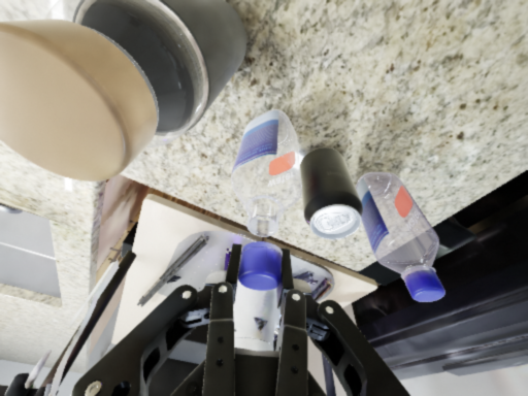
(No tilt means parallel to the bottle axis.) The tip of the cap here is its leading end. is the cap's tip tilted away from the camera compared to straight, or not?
no

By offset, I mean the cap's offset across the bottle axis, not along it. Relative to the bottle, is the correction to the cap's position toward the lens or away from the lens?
Toward the lens

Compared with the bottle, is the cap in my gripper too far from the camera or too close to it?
It's too far from the camera.

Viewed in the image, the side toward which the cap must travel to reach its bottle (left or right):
Left

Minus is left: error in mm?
1 mm

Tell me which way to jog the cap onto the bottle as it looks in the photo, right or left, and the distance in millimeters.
Left, 1 millimeter
